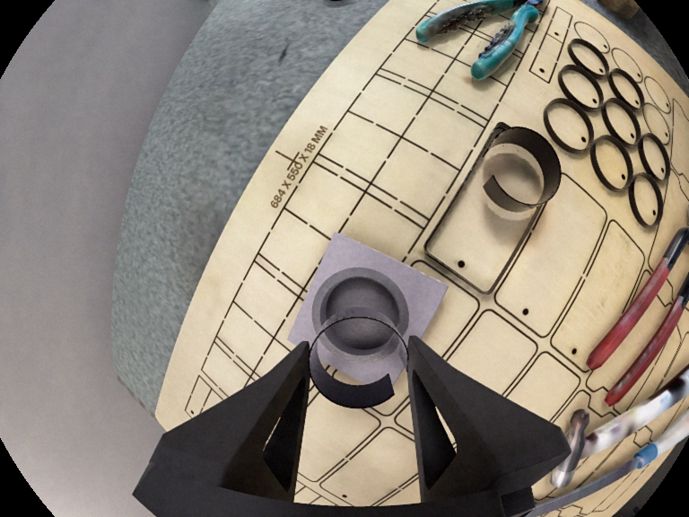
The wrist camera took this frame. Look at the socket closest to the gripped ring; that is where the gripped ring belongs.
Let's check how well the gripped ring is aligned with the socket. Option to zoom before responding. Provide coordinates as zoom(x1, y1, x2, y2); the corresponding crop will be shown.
zoom(270, 210, 480, 420)
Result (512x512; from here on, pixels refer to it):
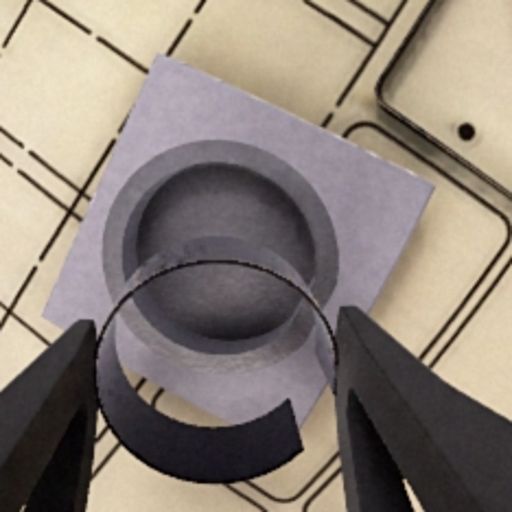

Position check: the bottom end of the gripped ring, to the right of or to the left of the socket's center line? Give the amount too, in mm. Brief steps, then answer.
Leading end at [215, 337], socket at [215, 261]
Gap along the axis ≈ 18.4 mm
Pushed straight in, it lands at [232, 313]
Its miss has a component of 17.1 px to the right
Scale that way ≈ 4.21 px/mm
Offset = 17.1 / 4.21 = 4.1 mm
=> Right, 4.1 mm

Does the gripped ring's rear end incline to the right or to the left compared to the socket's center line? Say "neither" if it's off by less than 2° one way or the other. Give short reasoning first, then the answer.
Leading end at [215, 337]
20 mm back along its center line: [216, 373]
If it were straight, that would be at [191, 372]
The difference has a component of 23.8 px to the right
At about 5.47 px/mm, that's 23.8 / 5.47 = 4.4 mm
Its rear end leans asin(4.4 / 20) = 13° that way, so its leading end points to the left
=> Right

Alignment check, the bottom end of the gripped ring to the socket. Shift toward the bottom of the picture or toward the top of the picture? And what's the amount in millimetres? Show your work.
Leading end at [215, 337], socket at [215, 261]
Gap along the axis ≈ 18.4 mm
Pushed straight in, it lands at [232, 313]
Its miss has a component of 50.4 px toward the bottom of the picture
Scale that way ≈ 4.1 px/mm
Offset = 50.4 / 4.1 = 12.3 mm
=> Up, 12.3 mm

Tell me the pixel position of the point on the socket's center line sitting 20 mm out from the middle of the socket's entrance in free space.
[194, 282]

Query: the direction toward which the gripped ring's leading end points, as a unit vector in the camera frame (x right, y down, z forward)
[0.05, 0.01, 1.00]
